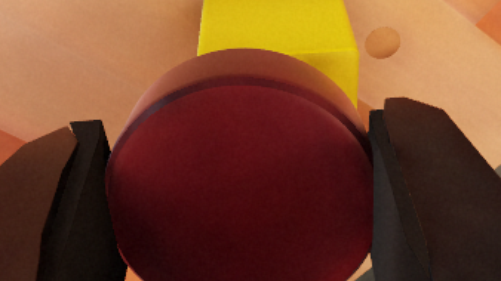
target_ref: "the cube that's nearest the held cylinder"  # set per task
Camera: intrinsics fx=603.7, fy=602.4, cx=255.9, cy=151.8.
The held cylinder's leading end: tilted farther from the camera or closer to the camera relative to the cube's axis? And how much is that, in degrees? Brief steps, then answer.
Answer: If it were straight, the held cylinder would be seen about 40° from end-on
It's seen about 27° from end-on
Its rear end leans 40 - 27 = 13° closer to the camera, so its leading end points farther from the camera
Answer: farther, 13°
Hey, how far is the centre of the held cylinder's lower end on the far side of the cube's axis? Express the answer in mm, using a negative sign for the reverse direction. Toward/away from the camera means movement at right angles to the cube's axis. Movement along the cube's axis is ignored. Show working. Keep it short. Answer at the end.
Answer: Leading end at [245, 163], cube at [280, 121]
Gap along the axis ≈ 14.9 mm
Pushed straight on, it lands at [245, 114]
Its miss has a component of 9.0 px closer to the camera
Scale that way ≈ 4.21 px/mm
Offset = 9.0 / 4.21 = 2.1 mm
Answer: -2.1
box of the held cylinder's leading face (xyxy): [124, 45, 367, 263]
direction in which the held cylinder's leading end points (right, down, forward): [0.01, -0.43, 0.90]
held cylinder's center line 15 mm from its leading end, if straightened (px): [246, 226]
